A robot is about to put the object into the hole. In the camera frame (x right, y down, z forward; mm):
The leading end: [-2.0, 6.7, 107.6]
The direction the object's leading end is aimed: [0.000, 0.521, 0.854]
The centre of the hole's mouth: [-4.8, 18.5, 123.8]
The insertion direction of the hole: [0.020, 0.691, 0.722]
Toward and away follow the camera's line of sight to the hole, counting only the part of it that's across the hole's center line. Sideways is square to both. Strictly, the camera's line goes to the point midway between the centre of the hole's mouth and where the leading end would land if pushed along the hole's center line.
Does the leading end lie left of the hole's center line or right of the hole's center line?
Right
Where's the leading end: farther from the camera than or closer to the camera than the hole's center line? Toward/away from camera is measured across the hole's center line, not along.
Closer
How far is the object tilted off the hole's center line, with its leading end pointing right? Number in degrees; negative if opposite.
0
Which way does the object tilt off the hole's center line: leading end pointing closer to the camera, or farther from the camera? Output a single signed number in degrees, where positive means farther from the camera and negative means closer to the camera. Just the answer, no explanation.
12
